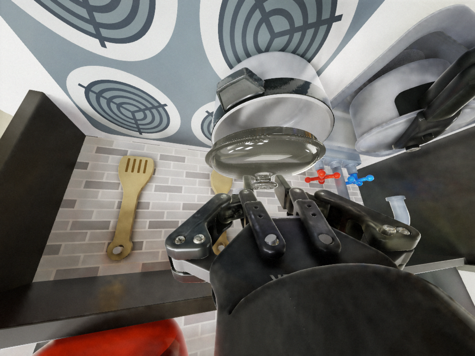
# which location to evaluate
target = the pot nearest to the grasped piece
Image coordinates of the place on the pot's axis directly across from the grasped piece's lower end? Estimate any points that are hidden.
(269, 150)

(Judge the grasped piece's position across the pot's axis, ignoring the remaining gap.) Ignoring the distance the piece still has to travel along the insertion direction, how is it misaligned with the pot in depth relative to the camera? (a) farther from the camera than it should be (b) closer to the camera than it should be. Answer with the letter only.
a

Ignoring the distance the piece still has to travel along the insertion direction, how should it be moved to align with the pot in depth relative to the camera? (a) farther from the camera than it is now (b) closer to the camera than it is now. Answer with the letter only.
b

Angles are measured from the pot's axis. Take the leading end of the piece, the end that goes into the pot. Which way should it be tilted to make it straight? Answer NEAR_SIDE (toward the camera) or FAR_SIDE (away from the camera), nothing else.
FAR_SIDE

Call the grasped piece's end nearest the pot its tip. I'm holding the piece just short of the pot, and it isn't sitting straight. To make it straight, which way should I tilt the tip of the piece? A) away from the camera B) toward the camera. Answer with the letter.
A

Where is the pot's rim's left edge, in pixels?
(217, 149)

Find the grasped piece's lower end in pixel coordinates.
(261, 153)

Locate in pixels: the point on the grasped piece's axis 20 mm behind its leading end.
(262, 170)

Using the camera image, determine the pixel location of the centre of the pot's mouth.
(268, 142)

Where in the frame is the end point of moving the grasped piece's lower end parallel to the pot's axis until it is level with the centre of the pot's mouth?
(260, 145)

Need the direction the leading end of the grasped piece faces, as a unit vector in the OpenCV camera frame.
[-0.02, -0.98, 0.21]

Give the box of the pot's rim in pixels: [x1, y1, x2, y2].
[214, 97, 330, 164]

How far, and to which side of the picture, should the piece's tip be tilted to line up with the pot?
2° to the left
